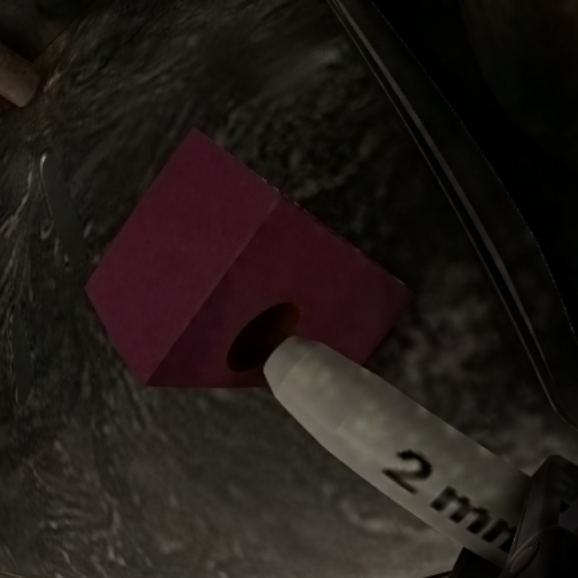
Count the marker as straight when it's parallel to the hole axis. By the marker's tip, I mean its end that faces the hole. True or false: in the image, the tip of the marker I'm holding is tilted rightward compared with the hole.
False
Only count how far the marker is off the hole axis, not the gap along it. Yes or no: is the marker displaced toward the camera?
Yes
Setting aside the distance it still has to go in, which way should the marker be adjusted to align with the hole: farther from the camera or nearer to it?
Farther
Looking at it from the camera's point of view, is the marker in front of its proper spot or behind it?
front
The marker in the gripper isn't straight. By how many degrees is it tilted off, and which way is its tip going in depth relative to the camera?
7°, tip toward the camera
